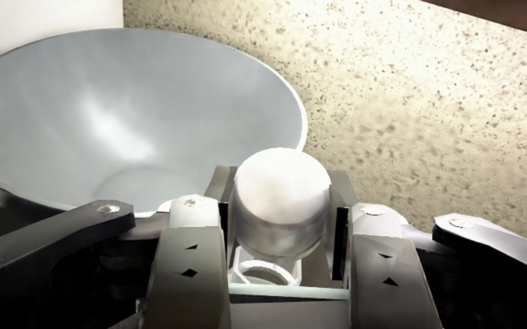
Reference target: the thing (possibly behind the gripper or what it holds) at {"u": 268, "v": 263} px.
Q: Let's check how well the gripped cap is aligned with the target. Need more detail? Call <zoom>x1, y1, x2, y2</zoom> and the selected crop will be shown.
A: <zoom>180, 129, 380, 329</zoom>
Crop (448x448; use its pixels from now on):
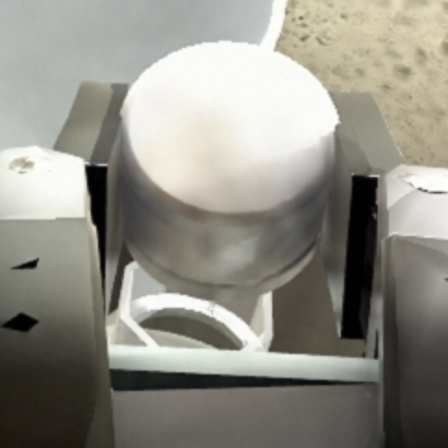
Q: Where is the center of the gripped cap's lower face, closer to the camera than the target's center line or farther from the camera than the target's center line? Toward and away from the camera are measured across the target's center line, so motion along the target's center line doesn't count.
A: Farther
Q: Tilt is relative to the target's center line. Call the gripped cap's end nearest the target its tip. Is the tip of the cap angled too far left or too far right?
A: Too far right
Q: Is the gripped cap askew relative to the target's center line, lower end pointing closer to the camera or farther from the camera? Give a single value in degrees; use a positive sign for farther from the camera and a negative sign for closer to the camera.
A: 16
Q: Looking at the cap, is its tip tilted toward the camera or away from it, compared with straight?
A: away
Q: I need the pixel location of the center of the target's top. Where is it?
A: (198, 300)
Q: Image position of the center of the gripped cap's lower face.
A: (222, 204)
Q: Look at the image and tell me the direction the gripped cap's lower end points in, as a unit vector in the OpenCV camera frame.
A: [-0.02, 0.59, 0.81]
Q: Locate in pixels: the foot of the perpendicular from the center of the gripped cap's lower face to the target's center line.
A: (221, 215)
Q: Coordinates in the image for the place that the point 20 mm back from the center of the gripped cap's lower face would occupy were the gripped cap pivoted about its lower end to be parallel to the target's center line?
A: (248, 105)
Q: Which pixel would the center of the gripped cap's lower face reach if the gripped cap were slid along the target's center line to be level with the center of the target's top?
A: (199, 289)
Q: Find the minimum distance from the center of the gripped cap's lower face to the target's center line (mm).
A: 2.1 mm
